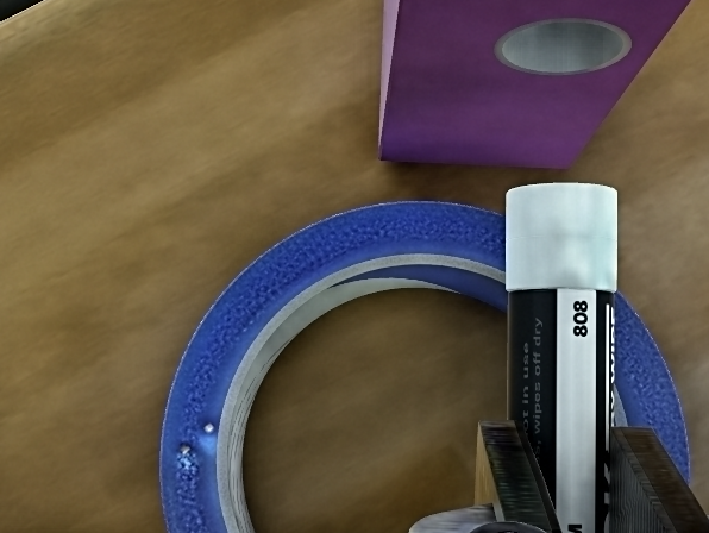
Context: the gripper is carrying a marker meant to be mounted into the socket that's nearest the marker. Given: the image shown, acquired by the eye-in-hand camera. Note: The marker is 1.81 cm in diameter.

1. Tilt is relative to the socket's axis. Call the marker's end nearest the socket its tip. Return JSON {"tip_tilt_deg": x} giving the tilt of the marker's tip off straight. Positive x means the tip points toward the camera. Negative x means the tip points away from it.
{"tip_tilt_deg": 7}

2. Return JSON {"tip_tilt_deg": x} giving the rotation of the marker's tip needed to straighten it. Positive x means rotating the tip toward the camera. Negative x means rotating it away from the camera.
{"tip_tilt_deg": -7}

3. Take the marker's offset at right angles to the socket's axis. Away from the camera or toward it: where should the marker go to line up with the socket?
Toward it

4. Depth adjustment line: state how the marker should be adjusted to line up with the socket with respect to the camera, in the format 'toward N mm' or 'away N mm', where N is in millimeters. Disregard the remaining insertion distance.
toward 2.3 mm
